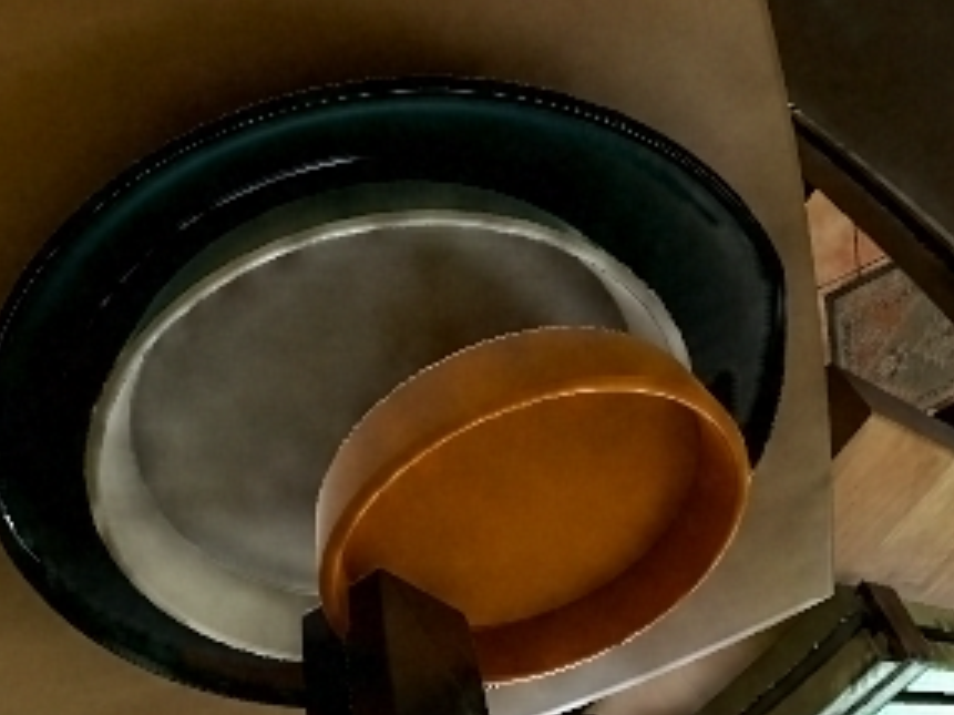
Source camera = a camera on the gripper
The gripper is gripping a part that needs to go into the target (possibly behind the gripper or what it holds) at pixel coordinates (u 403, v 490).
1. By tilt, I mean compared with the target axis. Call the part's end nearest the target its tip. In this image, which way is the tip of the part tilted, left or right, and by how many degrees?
Left, 3 degrees

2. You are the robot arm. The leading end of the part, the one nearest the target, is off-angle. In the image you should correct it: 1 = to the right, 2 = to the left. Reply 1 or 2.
1

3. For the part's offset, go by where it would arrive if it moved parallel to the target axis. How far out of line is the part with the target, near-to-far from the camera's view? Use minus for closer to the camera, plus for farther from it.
-3 mm

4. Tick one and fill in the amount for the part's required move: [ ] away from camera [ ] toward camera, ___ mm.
Away from camera, 3 mm

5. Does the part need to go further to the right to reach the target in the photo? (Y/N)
N

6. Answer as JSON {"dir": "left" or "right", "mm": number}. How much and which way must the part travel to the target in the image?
{"dir": "left", "mm": 16}

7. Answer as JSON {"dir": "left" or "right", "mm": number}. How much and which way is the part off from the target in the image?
{"dir": "right", "mm": 16}
